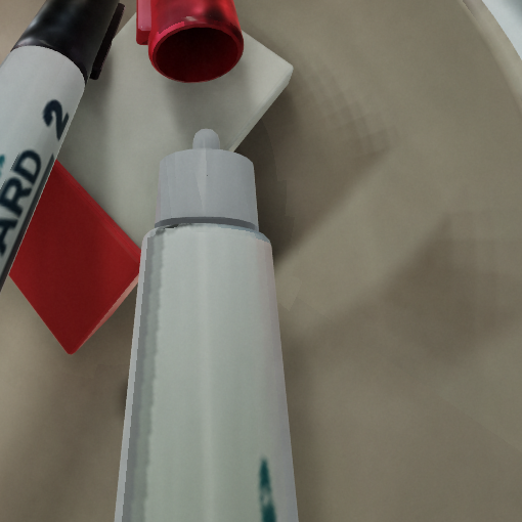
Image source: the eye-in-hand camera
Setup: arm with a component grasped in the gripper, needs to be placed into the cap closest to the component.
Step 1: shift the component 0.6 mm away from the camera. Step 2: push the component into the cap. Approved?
No. Swing the component's rear end 7.0° right and 2.2° toward the camera, pivoting on its leading end. Then make that move, and push it straight in.
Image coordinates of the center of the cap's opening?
(196, 56)
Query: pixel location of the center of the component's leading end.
(206, 129)
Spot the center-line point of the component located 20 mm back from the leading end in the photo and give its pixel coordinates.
(205, 320)
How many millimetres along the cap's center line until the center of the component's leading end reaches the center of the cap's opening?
13.1 mm
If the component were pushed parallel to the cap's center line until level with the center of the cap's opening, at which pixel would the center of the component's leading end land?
(196, 54)
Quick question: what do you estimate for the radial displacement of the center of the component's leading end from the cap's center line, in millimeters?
0.6
